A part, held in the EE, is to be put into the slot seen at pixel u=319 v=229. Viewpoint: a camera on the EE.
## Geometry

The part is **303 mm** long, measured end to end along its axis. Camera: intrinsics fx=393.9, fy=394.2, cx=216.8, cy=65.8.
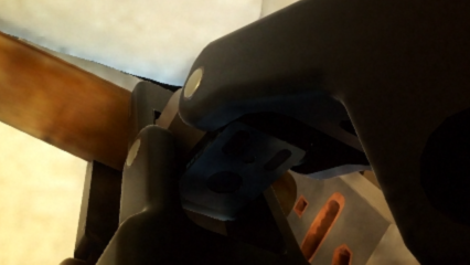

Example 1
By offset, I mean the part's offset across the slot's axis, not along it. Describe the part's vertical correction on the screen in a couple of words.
Move it down
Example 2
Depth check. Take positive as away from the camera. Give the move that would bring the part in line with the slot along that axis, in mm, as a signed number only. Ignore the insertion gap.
+7.0
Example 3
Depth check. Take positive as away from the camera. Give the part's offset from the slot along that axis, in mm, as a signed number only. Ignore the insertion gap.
-7.0
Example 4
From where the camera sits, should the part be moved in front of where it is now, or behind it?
behind
